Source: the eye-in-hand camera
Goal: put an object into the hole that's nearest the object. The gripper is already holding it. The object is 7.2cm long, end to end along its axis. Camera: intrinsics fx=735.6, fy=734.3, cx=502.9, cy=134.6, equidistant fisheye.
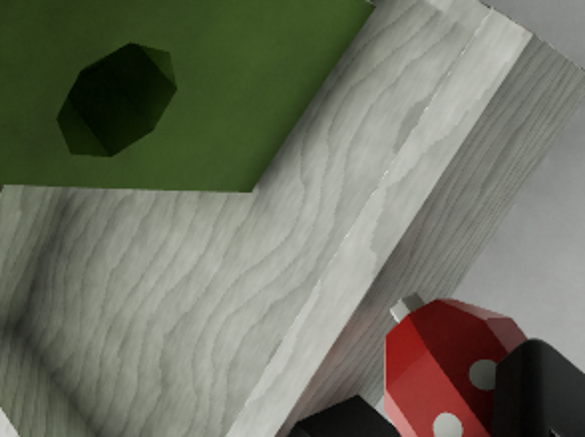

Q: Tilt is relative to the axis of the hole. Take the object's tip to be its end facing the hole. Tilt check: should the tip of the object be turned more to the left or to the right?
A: left
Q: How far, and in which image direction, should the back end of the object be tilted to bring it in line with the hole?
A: 11° to the right
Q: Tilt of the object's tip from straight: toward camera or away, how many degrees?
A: Away, 6°
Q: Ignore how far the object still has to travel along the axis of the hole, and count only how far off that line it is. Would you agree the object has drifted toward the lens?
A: No
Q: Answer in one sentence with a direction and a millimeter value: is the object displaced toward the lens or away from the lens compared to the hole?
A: It is displaced 13.4 mm away from the lens.
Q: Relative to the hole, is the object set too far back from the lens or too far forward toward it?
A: Too far back from the lens, 13.4 mm.
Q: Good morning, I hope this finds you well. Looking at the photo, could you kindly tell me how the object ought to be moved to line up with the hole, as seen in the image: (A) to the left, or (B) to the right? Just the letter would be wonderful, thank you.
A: A
